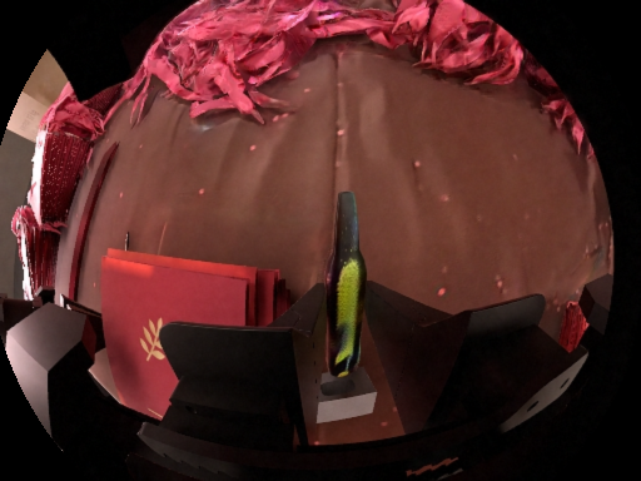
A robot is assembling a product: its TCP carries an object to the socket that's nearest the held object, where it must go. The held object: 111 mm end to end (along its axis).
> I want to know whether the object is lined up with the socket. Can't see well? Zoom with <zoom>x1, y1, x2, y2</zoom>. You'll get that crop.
<zoom>250, 280, 400, 430</zoom>
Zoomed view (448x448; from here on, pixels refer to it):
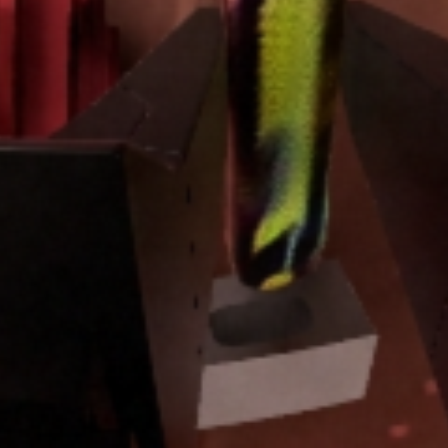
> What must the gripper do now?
Tilt the object's back end 11° farther from the camera, pivoting on its leading end. Shift the object 2.0 mm left and 11.3 mm closer to the camera. Then push it straight in.
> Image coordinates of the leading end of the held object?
(273, 280)
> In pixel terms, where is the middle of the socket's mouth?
(261, 320)
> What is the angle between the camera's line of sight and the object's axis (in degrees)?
34
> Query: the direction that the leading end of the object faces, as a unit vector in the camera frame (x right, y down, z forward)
[0.03, 0.92, 0.38]
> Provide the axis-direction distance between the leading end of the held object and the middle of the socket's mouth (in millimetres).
1.0
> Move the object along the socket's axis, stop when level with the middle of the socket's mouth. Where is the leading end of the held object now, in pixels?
(273, 283)
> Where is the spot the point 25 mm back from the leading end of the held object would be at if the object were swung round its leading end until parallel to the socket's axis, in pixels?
(279, 191)
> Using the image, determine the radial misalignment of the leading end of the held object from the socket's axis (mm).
11.4
